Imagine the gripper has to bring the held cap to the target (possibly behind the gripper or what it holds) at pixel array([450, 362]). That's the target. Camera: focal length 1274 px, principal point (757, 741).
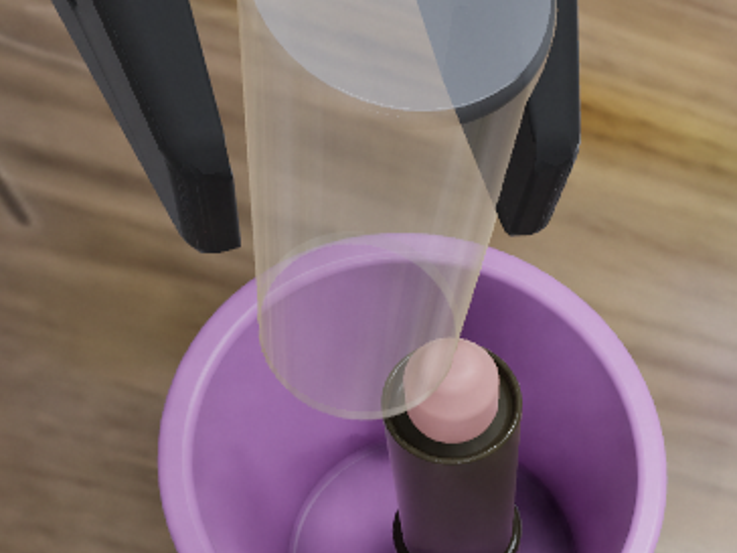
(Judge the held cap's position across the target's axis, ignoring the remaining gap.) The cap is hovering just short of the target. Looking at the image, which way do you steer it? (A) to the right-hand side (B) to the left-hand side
A
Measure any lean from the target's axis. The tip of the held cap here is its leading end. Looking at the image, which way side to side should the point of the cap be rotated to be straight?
Right
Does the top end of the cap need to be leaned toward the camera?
No
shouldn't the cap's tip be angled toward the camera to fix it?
yes
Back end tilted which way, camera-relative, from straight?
Toward the camera.
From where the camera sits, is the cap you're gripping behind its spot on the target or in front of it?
Behind
